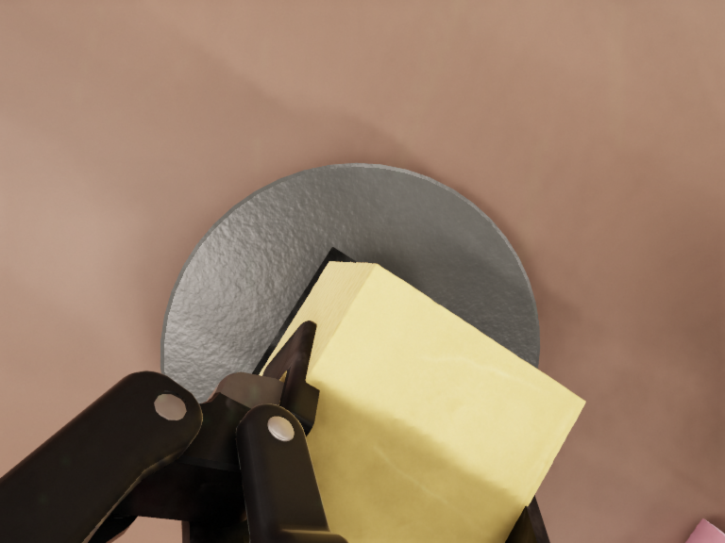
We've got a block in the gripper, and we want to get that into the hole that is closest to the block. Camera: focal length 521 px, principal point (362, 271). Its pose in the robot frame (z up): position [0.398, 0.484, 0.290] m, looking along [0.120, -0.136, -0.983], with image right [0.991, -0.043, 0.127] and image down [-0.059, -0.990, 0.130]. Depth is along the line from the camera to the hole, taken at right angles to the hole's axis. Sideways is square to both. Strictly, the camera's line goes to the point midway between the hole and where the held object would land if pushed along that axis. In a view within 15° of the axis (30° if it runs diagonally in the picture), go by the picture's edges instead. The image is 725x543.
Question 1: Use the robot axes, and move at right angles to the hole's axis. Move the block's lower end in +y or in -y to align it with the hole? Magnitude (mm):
+y, 0.3 mm
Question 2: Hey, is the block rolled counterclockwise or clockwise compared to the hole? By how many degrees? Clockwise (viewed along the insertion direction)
0°
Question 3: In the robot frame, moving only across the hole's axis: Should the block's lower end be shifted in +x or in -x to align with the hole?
+x
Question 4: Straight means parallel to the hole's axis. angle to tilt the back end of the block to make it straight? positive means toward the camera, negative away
-3°
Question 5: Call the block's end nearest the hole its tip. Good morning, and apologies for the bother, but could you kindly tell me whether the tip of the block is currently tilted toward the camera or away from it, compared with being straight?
Away
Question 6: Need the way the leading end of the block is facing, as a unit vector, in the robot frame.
[-0.12, -0.10, -0.99]
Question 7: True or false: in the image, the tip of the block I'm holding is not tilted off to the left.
False
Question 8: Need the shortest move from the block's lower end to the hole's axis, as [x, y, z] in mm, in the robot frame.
[3.5, 0.3, 0.0]
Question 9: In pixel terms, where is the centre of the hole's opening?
(359, 357)
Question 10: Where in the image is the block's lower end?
(360, 386)
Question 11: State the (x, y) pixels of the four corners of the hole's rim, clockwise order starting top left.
(332, 246), (468, 332), (383, 461), (244, 384)
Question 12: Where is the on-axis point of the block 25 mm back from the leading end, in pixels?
(380, 407)
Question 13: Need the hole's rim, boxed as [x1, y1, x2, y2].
[244, 246, 468, 461]
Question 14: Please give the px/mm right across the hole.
2.6
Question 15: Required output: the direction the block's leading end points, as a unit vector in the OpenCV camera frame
[-0.24, -0.02, 0.97]
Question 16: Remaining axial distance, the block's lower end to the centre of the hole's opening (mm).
31.1 mm
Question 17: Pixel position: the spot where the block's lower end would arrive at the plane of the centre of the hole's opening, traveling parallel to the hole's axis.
(350, 359)
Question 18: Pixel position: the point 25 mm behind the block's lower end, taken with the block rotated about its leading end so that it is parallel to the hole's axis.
(370, 417)
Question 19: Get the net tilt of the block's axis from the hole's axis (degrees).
9°
